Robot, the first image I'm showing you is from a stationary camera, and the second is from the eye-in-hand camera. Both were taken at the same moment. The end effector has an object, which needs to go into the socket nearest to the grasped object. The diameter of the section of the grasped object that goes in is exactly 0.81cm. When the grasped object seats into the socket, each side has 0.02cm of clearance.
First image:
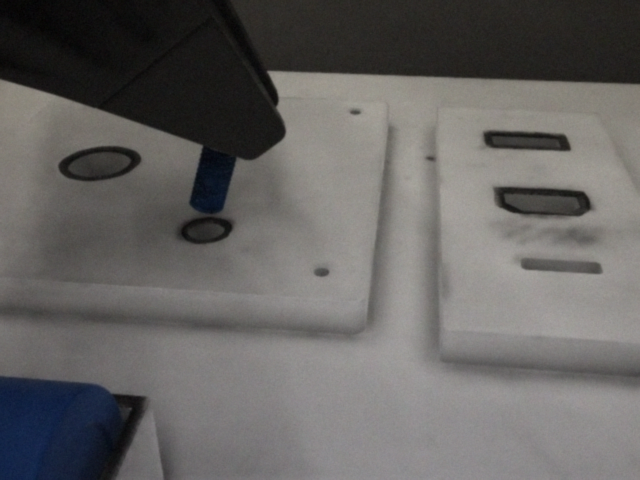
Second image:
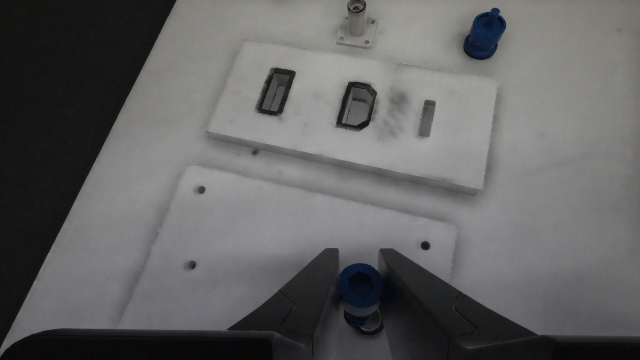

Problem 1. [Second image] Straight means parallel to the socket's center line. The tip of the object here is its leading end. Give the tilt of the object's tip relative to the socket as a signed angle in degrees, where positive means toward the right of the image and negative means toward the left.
-4°

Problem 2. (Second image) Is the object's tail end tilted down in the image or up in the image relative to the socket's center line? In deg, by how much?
up, 17°

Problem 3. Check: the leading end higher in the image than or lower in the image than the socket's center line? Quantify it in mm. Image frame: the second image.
higher, 0.6 mm

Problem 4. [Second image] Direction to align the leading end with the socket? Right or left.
right

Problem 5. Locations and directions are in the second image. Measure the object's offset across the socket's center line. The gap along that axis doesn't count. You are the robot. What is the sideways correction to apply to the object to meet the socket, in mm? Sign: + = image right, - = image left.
+4.1 mm
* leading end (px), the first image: [206, 204]
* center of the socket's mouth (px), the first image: [206, 229]
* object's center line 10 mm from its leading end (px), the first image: [215, 168]
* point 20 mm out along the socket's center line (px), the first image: [198, 152]
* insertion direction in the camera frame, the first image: [0.01, 0.85, 0.53]
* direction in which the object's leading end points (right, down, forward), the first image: [-0.29, 0.80, 0.52]
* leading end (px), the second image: [356, 315]
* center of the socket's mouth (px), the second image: [368, 317]
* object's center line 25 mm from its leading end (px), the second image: [360, 288]
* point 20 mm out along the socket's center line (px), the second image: [369, 317]
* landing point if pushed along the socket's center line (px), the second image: [356, 315]
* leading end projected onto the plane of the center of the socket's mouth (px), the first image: [208, 220]

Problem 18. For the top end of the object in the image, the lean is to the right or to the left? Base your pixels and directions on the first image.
right

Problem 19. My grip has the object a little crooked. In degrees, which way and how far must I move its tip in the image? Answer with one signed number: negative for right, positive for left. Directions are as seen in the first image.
-16°

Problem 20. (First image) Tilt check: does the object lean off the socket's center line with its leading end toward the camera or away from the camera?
away

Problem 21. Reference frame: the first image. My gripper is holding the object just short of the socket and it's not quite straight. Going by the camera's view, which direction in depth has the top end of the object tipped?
Toward the camera
